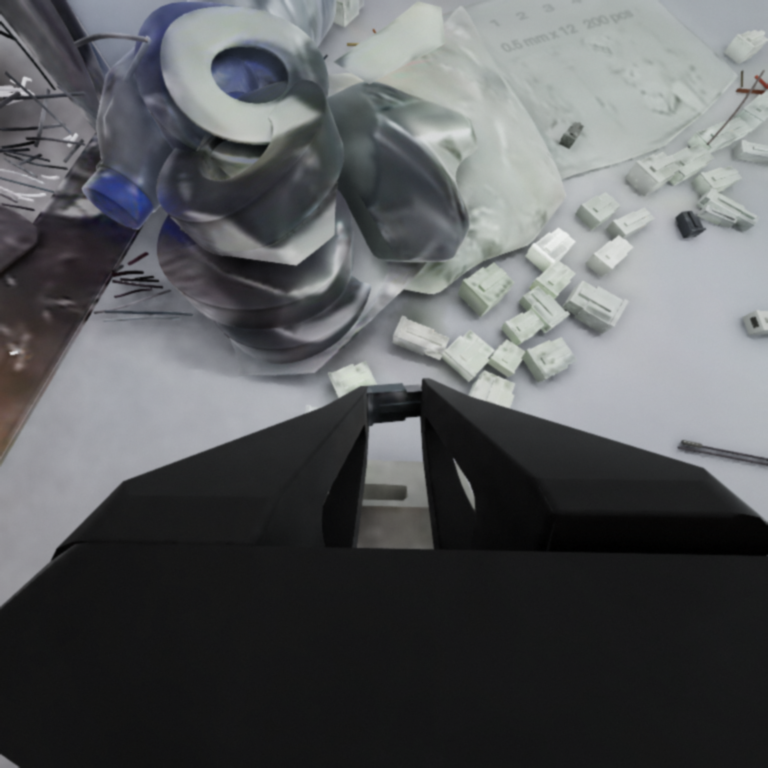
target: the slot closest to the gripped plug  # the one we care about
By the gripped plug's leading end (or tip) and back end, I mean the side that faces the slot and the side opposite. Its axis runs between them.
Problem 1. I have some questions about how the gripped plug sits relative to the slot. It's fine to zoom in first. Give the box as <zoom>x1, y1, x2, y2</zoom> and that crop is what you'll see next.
<zoom>310, 360, 470, 520</zoom>
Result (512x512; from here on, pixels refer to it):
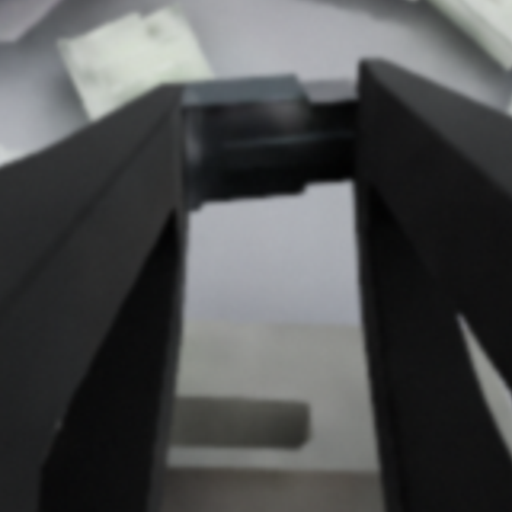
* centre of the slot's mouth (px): (213, 421)
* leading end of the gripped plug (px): (269, 188)
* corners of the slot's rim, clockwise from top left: (121, 394), (308, 399), (314, 450), (110, 444)
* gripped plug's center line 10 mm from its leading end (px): (271, 105)
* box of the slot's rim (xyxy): [110, 394, 314, 450]
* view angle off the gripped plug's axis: 58 degrees
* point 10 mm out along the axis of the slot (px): (215, 342)
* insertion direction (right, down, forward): [-0.03, 0.97, 0.24]
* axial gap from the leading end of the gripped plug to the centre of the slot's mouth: 28.5 mm
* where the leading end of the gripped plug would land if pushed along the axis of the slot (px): (260, 422)
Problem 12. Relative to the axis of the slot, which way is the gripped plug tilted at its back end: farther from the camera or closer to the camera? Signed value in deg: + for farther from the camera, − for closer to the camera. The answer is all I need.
-11
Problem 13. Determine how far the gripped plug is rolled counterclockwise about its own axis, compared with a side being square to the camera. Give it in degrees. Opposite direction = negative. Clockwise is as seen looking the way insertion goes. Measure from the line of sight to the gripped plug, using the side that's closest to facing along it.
13
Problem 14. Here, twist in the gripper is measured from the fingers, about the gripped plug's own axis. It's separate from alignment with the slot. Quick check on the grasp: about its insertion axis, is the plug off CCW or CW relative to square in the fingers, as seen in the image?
CCW
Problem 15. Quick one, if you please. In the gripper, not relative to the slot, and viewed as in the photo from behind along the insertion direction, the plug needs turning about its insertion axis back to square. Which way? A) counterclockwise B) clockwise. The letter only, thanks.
B
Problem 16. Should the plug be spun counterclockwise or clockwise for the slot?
Clockwise
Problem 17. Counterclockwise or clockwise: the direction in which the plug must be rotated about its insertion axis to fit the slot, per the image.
clockwise
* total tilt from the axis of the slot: 11 degrees
